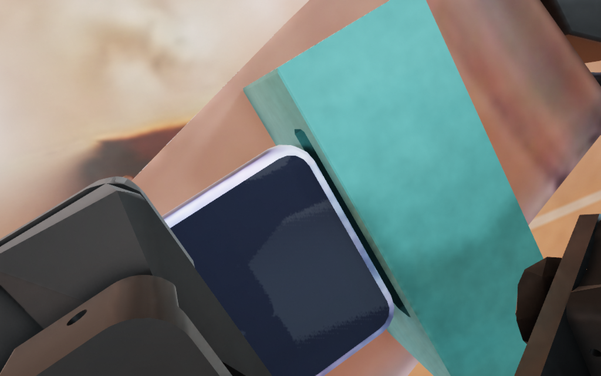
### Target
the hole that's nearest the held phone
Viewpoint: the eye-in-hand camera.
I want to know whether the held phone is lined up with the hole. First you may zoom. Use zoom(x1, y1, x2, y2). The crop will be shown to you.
zoom(150, 66, 460, 376)
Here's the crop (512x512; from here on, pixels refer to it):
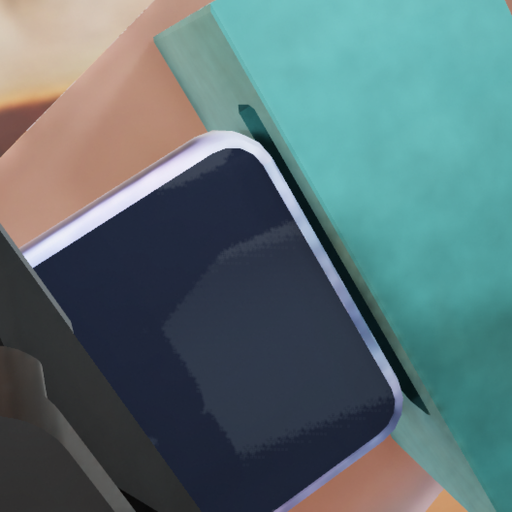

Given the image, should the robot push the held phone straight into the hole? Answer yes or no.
No. Twist the held phone 2° counterclockwise, as seen from its rear end. Then slide it straight in.

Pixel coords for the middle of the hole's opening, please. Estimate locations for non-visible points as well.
x=335, y=265

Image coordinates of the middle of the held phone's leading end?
x=331, y=269

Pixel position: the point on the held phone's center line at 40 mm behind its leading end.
x=170, y=379

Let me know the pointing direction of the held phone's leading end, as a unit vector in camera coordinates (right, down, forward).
[0.83, -0.54, 0.15]

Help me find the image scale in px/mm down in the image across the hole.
4.8

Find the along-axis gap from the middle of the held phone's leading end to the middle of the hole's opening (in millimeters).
1.2 mm

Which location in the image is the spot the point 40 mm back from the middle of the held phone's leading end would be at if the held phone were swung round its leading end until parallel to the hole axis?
x=170, y=380

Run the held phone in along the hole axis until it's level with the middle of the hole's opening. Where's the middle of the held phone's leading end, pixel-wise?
x=336, y=266
